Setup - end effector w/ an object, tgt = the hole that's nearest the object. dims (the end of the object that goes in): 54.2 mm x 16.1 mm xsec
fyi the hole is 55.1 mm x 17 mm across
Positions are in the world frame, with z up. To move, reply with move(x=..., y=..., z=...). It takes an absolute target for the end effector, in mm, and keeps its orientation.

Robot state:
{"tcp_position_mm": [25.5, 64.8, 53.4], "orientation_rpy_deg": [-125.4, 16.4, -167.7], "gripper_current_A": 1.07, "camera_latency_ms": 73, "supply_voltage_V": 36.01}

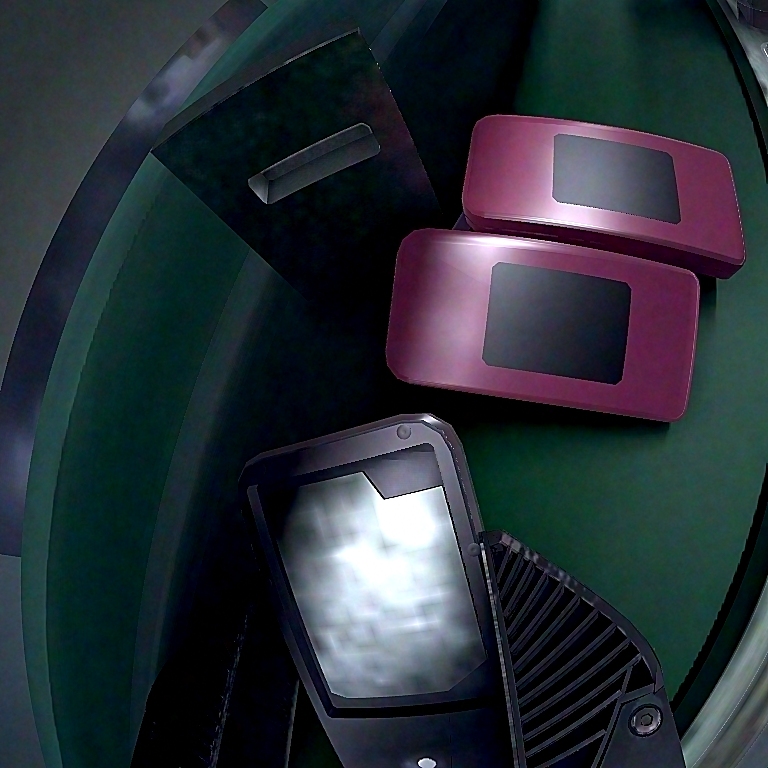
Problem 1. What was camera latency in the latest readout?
73 ms
